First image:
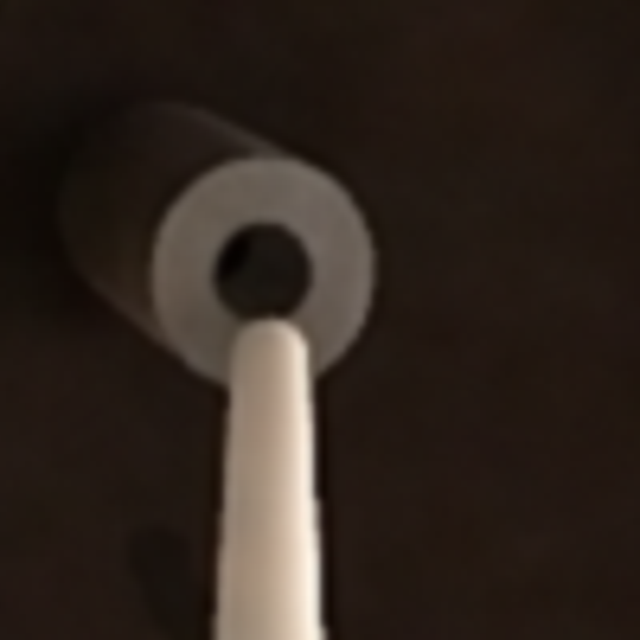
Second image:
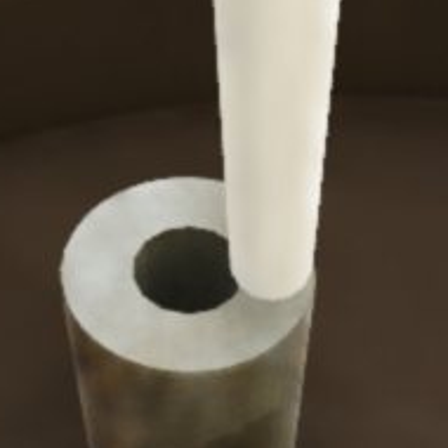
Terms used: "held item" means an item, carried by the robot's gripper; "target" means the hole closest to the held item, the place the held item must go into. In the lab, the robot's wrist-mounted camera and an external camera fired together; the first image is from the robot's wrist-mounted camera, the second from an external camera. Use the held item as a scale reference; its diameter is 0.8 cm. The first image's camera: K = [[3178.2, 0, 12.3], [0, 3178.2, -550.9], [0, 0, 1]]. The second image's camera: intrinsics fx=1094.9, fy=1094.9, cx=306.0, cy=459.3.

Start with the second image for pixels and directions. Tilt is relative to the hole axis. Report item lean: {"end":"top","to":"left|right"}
{"end":"top","to":"left"}

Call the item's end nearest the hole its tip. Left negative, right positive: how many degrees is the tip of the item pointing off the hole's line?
2.2°

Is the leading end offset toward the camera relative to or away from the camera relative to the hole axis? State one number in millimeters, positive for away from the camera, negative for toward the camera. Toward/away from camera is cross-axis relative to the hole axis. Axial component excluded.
-1.5

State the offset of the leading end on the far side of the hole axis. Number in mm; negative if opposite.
-1.5

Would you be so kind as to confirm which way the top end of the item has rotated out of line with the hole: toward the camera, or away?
Toward
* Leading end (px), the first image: [269, 356]
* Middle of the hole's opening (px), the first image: [263, 273]
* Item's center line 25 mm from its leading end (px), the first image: [269, 407]
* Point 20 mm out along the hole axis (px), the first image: [314, 307]
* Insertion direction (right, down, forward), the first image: [-0.19, 0.08, 0.98]
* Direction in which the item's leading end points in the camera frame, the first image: [0.08, 0.08, 0.99]
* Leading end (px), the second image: [271, 262]
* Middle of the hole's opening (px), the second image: [188, 269]
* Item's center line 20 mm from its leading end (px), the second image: [273, 151]
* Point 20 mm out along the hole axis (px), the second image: [185, 112]
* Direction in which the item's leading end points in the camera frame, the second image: [-0.04, 0.26, 0.96]
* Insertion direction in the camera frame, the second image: [-0.08, 0.51, 0.86]
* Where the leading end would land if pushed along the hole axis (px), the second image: [269, 283]
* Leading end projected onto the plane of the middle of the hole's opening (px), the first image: [261, 350]

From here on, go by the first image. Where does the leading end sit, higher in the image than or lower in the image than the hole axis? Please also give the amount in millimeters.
Lower, 8.2 mm

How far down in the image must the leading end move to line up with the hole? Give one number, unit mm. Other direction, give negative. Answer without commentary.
-8.2

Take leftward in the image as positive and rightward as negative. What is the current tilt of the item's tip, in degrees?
-15.4°

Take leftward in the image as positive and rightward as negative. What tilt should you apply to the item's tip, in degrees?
15.4°
